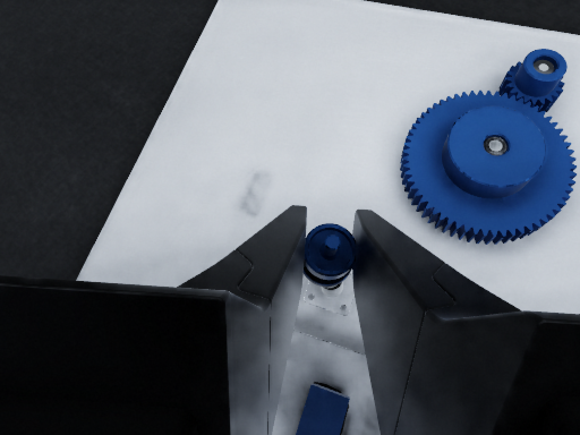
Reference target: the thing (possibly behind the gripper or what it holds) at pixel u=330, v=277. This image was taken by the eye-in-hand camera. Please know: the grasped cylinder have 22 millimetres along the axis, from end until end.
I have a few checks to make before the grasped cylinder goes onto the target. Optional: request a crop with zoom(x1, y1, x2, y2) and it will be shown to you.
zoom(290, 200, 410, 320)
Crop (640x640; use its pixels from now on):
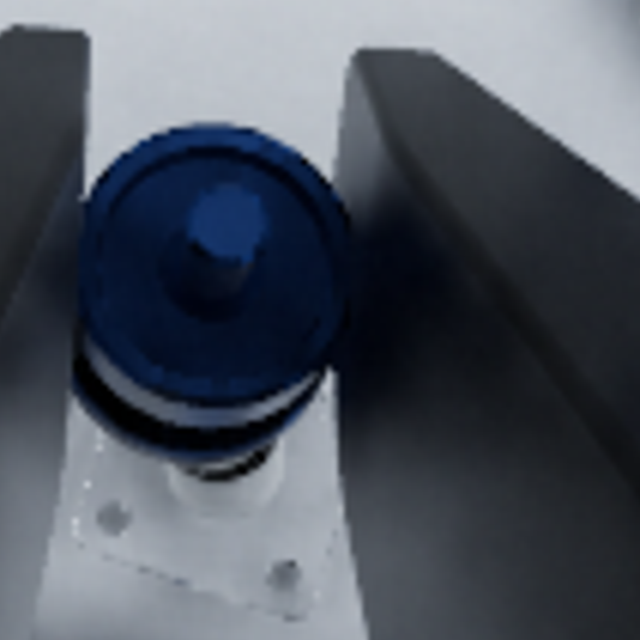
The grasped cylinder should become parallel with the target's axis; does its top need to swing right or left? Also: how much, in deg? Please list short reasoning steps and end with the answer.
Leading end at [191, 325]
20 mm back along its center line: [224, 234]
If it were straight, that would be at [171, 209]
The difference has a component of 52.0 px right
At about 22.99 px/mm, that's 52.0 / 22.99 = 2.3 mm
Its top leans asin(2.3 / 20) = 7° that way, so its leading end points left
So: 7° left
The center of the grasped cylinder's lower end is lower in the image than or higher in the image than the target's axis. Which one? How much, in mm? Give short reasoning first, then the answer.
Leading end at [191, 325], target at [216, 414]
Gap along the axis ≈ 29.7 mm
Pushed straight on, it lands at [212, 443]
Its miss has a component of 29.2 px down in the image
Scale that way ≈ 15.53 px/mm
Offset = 29.2 / 15.53 = 1.9 mm
So: 1.9 mm lower
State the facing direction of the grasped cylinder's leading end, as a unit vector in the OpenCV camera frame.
[0.01, 0.29, 0.96]
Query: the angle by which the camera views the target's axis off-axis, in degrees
13
